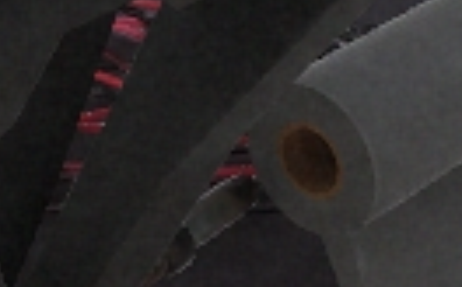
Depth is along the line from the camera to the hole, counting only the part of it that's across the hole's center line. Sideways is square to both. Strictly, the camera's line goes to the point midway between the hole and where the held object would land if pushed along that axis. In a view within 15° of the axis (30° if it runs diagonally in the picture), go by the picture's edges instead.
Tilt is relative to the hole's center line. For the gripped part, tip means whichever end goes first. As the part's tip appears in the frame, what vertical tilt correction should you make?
Tip tilted down
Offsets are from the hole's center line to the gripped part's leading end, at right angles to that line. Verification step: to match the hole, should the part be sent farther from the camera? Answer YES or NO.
NO
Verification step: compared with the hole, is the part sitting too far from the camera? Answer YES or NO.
YES
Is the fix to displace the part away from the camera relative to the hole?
No
